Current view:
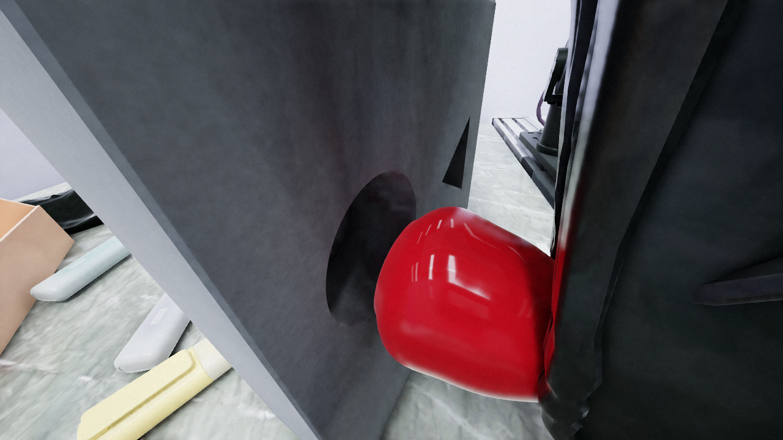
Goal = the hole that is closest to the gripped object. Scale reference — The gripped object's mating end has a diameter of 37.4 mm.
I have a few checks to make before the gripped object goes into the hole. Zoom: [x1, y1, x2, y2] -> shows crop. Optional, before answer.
[230, 30, 620, 420]
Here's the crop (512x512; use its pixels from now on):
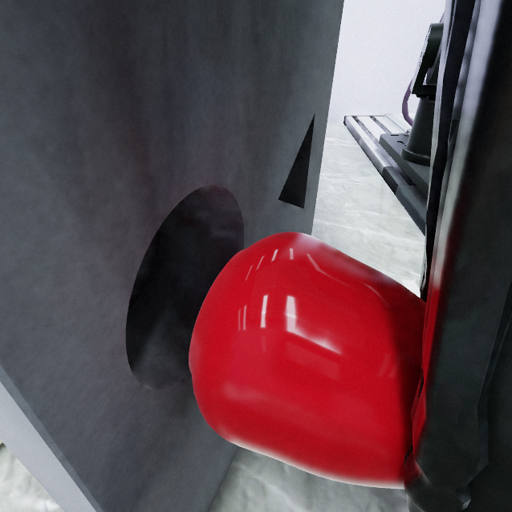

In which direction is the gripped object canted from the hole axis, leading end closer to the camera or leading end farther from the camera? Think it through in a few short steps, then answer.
If it were straight, the gripped object would be seen about 68° from end-on
It's seen about 72° from end-on
Its rear end leans 72 - 68 = 4° farther from the camera, so its leading end points closer to the camera
Answer: Closer

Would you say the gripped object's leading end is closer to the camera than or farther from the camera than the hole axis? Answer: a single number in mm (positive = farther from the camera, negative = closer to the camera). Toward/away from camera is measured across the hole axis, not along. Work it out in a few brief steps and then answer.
Leading end at [217, 308], hole at [199, 287]
Gap along the axis ≈ 4.5 mm
Pushed straight in, it lands at [198, 300]
Its miss has a component of 3.5 px farther from the camera
Scale that way ≈ 2.21 px/mm
Offset = 3.5 / 2.21 = 1.6 mm
Answer: 1.6

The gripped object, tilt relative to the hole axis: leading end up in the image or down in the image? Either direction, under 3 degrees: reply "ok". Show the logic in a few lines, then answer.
Leading end at [217, 308]
30 mm back along its center line: [382, 383]
If it were straight, that would be at [388, 372]
The difference has a component of 13.3 px down in the image
At about 6.56 px/mm, that's 13.3 / 6.56 = 2.0 mm
Its rear end leans asin(2.0 / 30) = 4° that way, so its leading end points up in the image
Answer: Up

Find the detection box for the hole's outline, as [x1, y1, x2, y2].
[125, 185, 244, 389]

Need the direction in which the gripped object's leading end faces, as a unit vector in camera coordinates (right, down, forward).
[-0.86, -0.33, 0.38]

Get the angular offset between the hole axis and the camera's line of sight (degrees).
64 degrees
